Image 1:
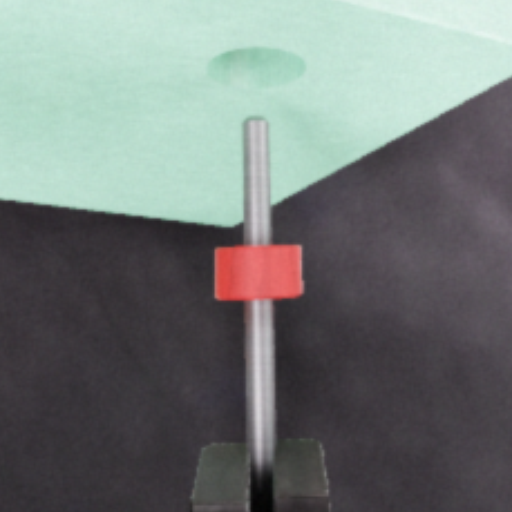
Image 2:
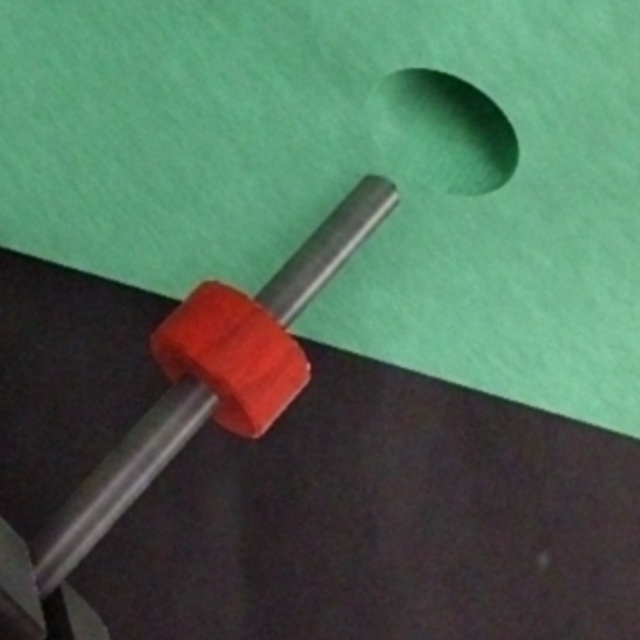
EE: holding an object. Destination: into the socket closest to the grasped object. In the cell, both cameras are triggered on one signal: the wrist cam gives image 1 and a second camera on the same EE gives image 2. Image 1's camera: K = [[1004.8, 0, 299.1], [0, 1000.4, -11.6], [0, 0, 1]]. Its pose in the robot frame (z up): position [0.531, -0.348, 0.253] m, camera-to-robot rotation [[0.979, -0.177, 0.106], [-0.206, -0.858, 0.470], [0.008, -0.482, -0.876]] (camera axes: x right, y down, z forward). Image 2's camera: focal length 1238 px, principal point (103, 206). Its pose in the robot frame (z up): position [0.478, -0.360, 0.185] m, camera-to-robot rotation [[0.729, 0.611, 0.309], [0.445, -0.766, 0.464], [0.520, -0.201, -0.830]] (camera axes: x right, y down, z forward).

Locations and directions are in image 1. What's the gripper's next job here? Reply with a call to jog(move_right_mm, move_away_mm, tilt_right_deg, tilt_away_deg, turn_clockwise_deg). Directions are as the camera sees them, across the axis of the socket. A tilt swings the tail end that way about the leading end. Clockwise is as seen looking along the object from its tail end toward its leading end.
jog(0.2, -2.7, 0, -14, 0)
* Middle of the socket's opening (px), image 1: (256, 68)
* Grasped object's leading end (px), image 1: (255, 117)
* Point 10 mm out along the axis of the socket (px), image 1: (257, 124)
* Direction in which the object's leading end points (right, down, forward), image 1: [-0.03, -0.97, 0.25]
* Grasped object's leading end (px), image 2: (386, 184)
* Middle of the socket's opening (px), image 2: (439, 134)
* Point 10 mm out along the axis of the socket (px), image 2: (397, 196)
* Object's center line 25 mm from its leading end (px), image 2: (229, 358)
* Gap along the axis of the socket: 7.6 mm
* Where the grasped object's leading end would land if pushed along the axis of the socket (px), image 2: (418, 138)
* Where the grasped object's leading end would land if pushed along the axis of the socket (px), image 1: (254, 75)
